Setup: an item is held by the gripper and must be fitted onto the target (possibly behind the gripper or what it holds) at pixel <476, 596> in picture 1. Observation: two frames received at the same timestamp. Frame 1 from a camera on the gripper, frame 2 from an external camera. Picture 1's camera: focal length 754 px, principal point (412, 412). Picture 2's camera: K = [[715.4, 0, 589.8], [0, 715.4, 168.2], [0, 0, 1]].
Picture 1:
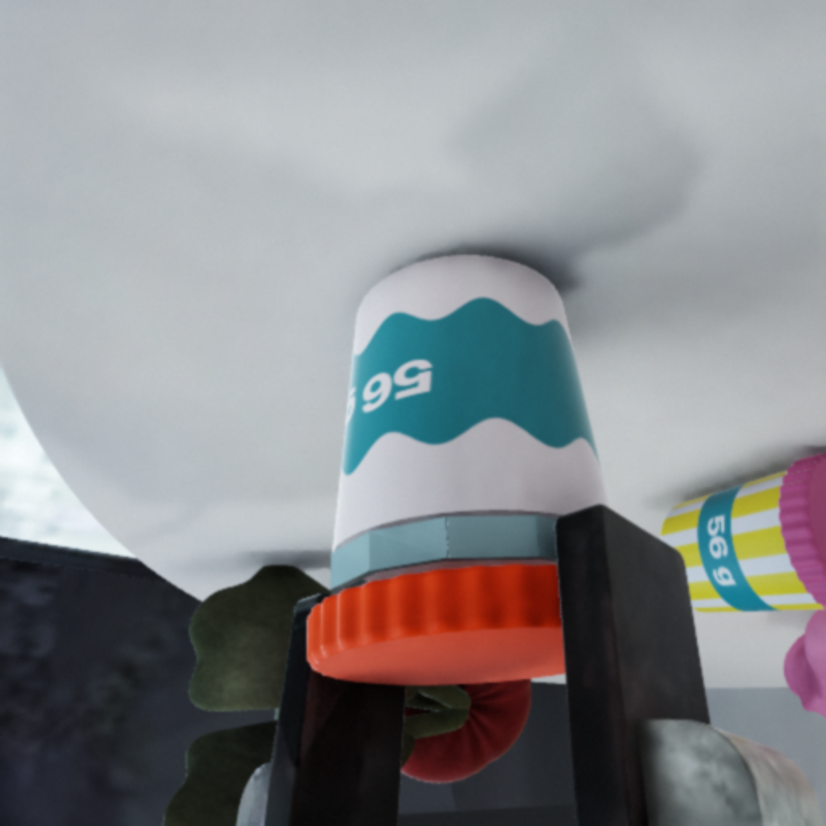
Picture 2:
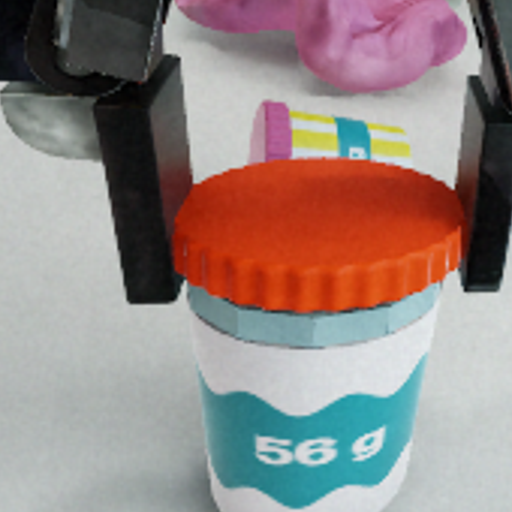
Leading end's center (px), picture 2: (328, 240)
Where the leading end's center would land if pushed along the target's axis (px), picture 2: (328, 248)

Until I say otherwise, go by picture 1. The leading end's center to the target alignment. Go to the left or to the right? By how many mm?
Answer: Right, 0.2 mm

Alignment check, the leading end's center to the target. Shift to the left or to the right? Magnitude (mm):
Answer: Right, 0.2 mm
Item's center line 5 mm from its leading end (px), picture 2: (328, 216)

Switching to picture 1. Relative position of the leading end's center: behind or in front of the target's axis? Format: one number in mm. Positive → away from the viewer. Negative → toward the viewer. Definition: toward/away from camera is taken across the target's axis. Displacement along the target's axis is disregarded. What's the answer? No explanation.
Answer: 1.0

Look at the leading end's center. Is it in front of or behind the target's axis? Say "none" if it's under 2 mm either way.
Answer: none
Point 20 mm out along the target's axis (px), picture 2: (327, 150)
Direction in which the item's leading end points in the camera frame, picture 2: [-0.13, 0.94, 0.33]
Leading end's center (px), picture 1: (475, 609)
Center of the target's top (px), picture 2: (323, 250)
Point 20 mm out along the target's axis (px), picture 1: (485, 736)
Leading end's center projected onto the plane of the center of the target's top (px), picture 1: (474, 598)
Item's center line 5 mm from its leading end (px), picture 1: (478, 642)

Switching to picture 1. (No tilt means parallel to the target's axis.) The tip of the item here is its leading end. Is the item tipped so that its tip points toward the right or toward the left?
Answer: Its tip points toward the left.

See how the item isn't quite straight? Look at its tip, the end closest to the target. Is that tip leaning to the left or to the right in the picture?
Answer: Left
